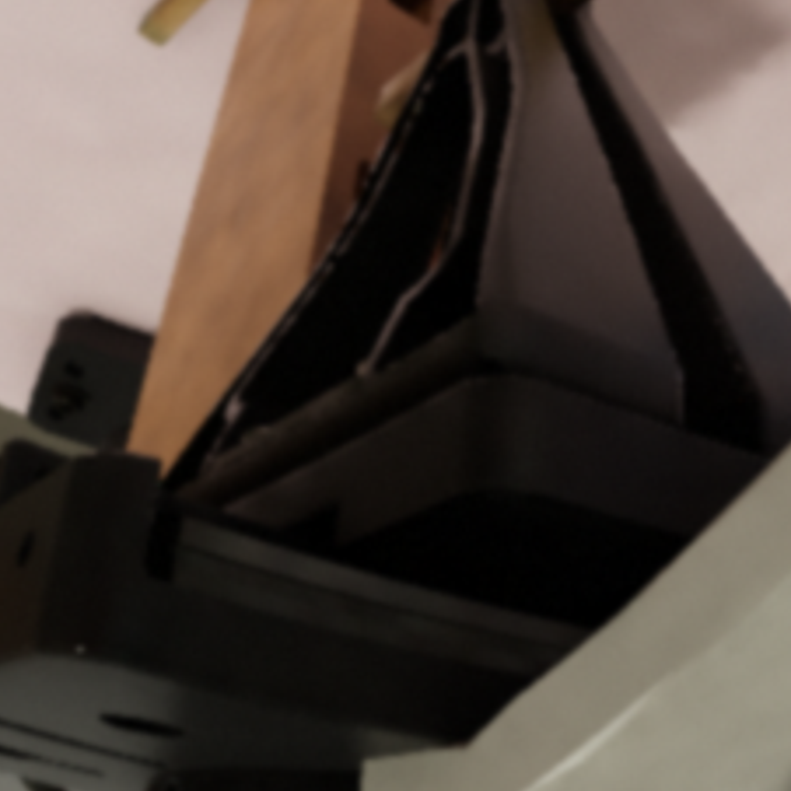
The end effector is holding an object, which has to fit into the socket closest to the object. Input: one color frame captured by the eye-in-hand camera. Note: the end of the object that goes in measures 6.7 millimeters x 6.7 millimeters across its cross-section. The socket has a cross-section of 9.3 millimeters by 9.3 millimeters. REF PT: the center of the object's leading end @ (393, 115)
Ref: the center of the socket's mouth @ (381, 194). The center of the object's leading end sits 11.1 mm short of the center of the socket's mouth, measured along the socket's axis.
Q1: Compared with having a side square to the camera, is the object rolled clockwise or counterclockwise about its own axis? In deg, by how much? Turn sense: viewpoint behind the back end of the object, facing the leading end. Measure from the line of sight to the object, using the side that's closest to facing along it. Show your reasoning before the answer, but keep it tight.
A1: Across its leading end, its midline runs from (375, 102) to (412, 127)
Square to the camera, that would run from (379, 97) to (408, 133)
So it's rolled about 23° counterclockwise
Answer: counterclockwise, 23 degrees

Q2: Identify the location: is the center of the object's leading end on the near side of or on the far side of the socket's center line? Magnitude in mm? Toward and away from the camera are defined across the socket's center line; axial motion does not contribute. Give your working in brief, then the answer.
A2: Leading end at (393, 115), socket at (381, 194)
Gap along the axis ≈ 11.1 mm
Pushed straight in, it lands at (347, 151)
Its miss has a component of 0.1 px to the near side
Scale that way ≈ 4.5 px/mm
Offset = 0.1 / 4.5 = 0.0 mm
Answer: 0.0 mm

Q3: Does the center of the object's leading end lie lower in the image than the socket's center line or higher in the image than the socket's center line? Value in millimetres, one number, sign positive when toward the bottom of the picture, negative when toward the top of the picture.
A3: -8.1

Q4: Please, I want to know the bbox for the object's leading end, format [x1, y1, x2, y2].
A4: [369, 86, 418, 144]

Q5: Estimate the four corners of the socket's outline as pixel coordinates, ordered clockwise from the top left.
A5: (360, 156), (408, 184), (402, 233), (351, 204)

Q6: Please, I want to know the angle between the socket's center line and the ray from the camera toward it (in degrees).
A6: 48 degrees

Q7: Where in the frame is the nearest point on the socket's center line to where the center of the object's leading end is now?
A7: (428, 160)
